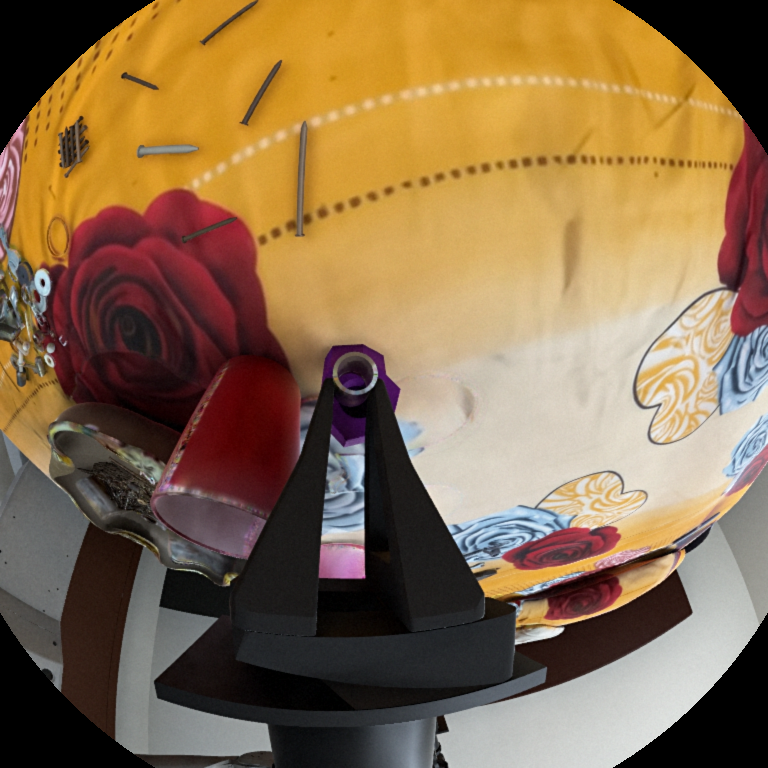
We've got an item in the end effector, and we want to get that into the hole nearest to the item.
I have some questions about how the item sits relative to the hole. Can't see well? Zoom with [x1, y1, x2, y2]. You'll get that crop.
[290, 330, 410, 450]
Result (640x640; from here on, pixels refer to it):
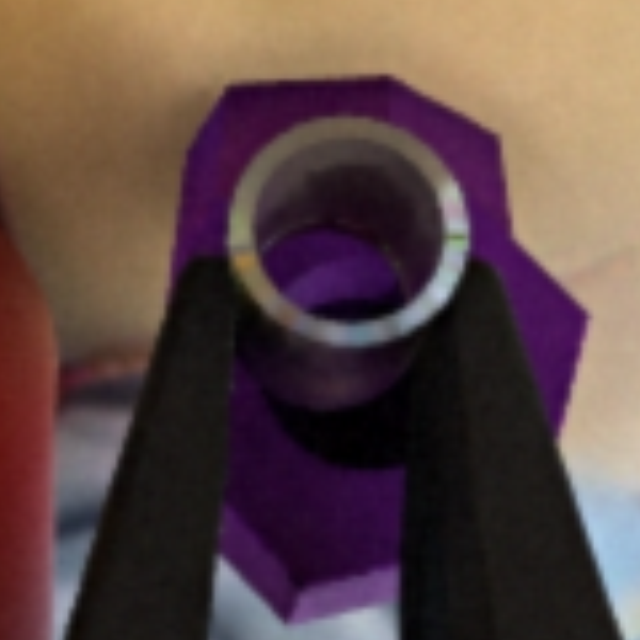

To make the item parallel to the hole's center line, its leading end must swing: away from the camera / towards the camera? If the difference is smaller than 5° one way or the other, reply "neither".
neither

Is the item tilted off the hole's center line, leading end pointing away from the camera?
Yes

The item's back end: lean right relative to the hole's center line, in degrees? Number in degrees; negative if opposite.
+1

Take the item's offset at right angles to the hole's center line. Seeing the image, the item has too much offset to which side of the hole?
The left

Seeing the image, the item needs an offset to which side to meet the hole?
The right

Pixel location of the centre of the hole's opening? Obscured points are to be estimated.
[368, 361]

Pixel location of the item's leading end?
[324, 309]

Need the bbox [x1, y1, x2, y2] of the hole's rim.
[257, 256, 478, 470]

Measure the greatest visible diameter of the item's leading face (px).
202

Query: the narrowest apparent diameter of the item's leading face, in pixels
194

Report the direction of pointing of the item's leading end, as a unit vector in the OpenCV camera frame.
[-0.18, 0.26, 0.95]

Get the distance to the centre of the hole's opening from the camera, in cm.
13.0 cm

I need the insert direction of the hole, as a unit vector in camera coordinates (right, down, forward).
[-0.17, 0.32, 0.93]

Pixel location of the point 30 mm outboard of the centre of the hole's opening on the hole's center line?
[414, 228]

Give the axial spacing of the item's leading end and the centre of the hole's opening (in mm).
10.5

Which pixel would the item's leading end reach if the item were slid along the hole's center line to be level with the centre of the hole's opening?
[315, 350]
